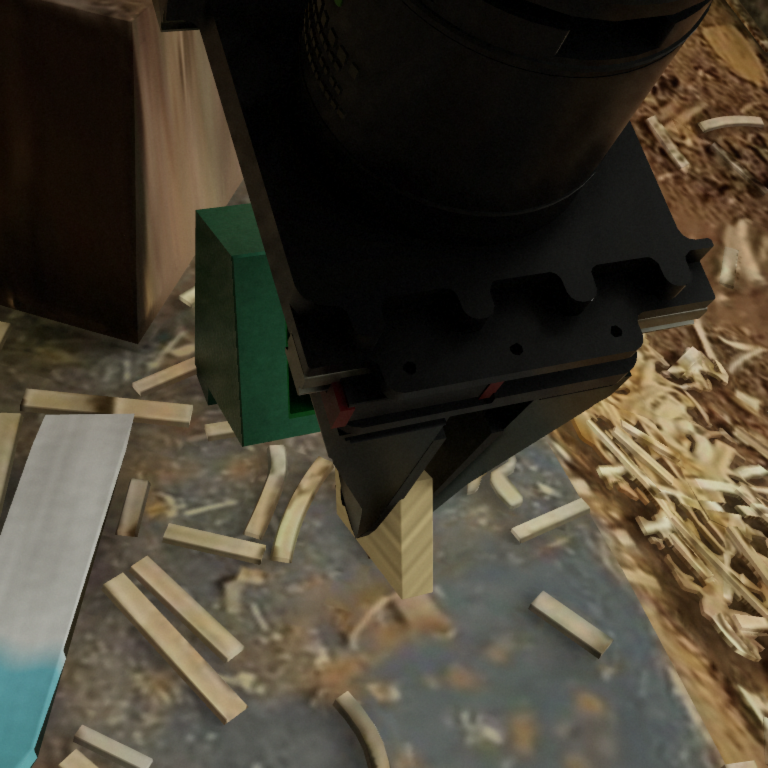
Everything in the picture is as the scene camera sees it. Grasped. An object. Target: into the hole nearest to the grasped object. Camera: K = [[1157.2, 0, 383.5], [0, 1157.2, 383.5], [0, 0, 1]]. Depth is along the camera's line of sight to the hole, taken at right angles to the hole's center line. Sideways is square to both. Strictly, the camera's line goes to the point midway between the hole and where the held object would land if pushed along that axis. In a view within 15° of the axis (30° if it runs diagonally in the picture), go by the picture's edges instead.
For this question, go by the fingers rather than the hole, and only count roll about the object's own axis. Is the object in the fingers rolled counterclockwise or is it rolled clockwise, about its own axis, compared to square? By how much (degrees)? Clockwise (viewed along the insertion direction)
0 degrees

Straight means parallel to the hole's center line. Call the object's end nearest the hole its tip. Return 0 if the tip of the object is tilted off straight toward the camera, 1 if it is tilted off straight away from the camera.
1

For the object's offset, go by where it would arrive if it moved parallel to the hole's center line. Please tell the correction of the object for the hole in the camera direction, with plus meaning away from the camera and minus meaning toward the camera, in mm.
-18 mm

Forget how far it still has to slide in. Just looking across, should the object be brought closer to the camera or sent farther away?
closer
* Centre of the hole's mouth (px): x=303, y=361
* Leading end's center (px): x=348, y=460
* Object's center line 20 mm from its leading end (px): x=377, y=493
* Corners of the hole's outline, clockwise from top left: x=286, y=310, x=318, y=305, x=320, y=408, x=289, y=414
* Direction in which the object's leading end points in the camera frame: [-0.38, -0.36, 0.86]
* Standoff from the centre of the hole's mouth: 23 mm
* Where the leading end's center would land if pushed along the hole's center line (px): x=319, y=419
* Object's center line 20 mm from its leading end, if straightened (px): x=377, y=500
